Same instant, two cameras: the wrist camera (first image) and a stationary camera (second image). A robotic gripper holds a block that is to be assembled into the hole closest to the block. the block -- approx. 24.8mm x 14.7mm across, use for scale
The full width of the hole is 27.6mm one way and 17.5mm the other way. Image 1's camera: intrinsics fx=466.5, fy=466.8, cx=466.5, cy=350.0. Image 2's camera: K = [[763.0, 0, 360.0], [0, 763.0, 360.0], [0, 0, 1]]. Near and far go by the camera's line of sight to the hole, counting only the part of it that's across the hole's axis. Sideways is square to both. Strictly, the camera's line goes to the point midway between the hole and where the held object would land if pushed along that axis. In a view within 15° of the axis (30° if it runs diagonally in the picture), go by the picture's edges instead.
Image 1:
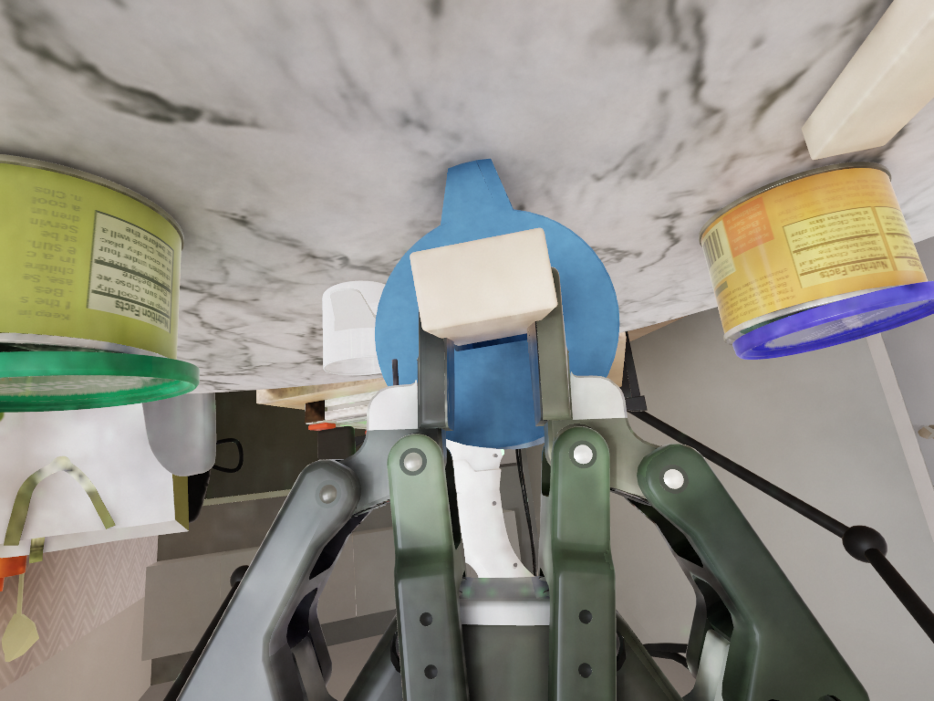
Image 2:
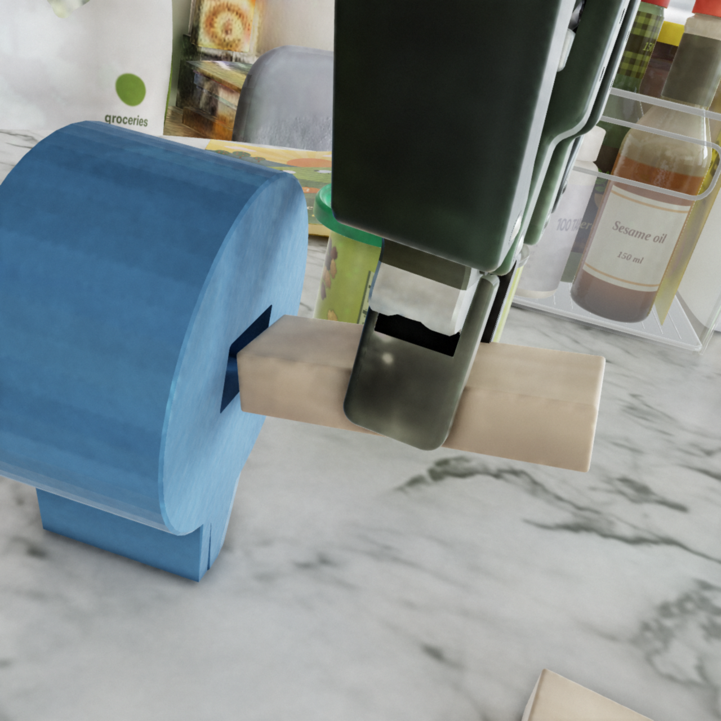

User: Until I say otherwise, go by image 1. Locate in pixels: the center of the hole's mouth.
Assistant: (490, 321)
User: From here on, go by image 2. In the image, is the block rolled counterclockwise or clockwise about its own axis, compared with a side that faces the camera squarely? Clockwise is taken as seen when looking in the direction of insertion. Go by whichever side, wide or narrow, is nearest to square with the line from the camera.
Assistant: counterclockwise
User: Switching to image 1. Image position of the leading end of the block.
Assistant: (488, 318)
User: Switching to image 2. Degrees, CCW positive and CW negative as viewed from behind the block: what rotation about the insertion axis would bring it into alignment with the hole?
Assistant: -2°
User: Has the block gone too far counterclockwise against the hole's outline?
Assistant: Yes
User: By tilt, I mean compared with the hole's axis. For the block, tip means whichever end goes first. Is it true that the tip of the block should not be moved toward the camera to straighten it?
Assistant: No
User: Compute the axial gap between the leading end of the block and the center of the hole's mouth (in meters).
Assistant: 0.0037
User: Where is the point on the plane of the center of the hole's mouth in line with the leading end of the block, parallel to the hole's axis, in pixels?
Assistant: (247, 356)
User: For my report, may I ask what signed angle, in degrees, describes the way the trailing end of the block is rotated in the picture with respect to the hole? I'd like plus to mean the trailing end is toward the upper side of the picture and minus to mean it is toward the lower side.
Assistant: +7°
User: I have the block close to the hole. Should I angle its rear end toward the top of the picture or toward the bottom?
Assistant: Bottom
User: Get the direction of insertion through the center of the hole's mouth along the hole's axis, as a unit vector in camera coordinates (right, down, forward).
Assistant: [-0.95, -0.29, 0.12]
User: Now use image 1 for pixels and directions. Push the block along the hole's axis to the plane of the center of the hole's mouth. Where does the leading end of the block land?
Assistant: (490, 321)
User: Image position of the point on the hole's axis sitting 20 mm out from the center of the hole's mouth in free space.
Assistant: (480, 303)
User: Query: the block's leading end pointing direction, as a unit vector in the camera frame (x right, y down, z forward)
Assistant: [0.06, 0.03, 1.00]
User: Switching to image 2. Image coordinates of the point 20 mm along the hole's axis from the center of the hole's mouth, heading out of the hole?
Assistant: (328, 381)
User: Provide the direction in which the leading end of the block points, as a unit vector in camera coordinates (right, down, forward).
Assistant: [-0.94, -0.14, 0.31]
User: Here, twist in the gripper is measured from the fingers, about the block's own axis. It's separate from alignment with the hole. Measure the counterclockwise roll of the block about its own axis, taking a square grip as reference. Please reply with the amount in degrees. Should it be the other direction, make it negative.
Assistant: 8
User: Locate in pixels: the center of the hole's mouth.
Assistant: (247, 356)
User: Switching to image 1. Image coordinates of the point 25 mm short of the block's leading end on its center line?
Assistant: (487, 310)
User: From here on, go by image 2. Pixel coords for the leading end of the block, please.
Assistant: (262, 360)
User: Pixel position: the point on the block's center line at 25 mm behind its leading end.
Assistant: (363, 376)
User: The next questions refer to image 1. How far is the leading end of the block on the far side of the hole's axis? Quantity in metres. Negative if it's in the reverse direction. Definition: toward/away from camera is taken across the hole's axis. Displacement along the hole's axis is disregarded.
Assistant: -0.0001
